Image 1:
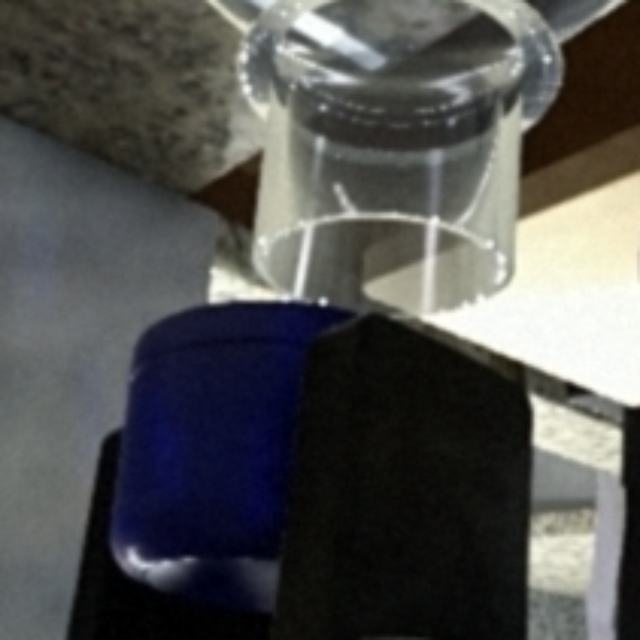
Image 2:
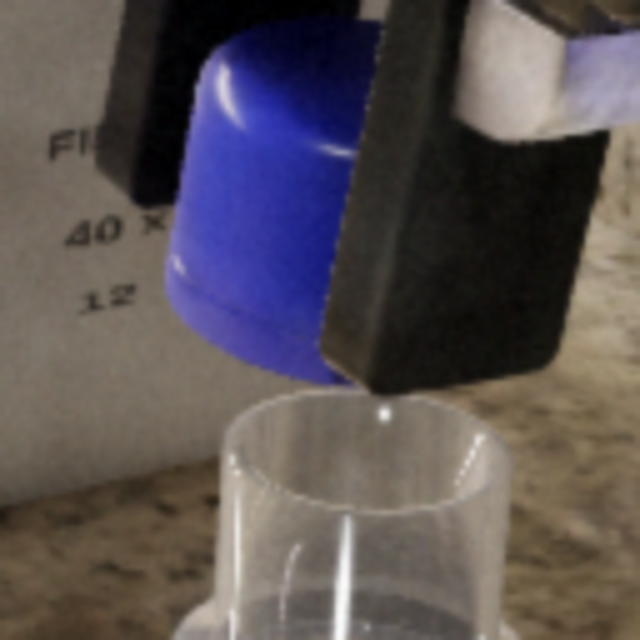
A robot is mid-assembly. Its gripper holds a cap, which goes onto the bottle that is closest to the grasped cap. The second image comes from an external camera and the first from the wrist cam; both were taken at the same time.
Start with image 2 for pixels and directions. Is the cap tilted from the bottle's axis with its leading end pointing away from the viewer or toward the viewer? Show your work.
If it were straight, the cap would be seen about 66° from end-on
It's seen about 63° from end-on
Its rear end leans 66 - 63 = 3° toward the viewer, so its leading end points away from the viewer
So: Away
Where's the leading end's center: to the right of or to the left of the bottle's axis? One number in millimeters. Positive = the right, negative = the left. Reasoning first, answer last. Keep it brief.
Leading end at (336, 306), bottle at (368, 452)
Gap along the axis ≈ 9.2 mm
Pushed straight on, it lands at (330, 400)
Its miss has a component of 42.0 px to the left
Scale that way ≈ 11.43 px/mm
Offset = 42.0 / 11.43 = 3.7 mm
So: -3.7
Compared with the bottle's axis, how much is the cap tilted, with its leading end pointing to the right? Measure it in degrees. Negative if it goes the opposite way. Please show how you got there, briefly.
Leading end at (336, 306)
10 mm back along its center line: (354, 204)
If it were straight, that would be at (344, 201)
The difference has a component of 10.9 px to the right
At about 11.57 px/mm, that's 10.9 / 11.57 = 0.9 mm
Its rear end leans asin(0.9 / 10) = 5° that way, so its leading end points to the left
So: -5
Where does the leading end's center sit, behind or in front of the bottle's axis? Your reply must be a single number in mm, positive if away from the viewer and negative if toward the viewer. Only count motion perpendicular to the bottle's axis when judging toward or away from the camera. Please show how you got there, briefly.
Image 2: leading end at (336, 306), bottle at (368, 452)
Image 1: leading end at (284, 370), bottle at (381, 269)
Let g be the gap along the axis, d the offset away from image 2's camera, and s the offset to the right in image 2
s ≈ -3.7 mm
In image 2 it looks 12.5 mm out along the axis: 0.9 g + 0.44 d = 12.5
In image 1 it looks -8.8 mm across the axis (right is positive): -0.98 d - 0.19 s = -8.8
Solving: g = 9.1 mm, d = 9.7 mm
So: +9.7
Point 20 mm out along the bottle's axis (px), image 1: (365, 469)
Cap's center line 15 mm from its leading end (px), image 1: (272, 513)
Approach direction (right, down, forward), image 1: [0.10, -0.96, 0.26]
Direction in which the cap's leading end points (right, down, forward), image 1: [0.09, -0.93, 0.36]
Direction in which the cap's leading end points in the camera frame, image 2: [-0.17, 0.86, 0.47]
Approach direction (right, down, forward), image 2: [-0.08, 0.90, 0.44]
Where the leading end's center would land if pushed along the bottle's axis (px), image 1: (293, 286)
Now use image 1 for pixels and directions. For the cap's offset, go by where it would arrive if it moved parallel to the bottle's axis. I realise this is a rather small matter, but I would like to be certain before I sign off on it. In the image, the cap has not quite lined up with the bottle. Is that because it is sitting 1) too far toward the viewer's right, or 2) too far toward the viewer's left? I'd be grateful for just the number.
2
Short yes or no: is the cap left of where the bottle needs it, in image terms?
Yes
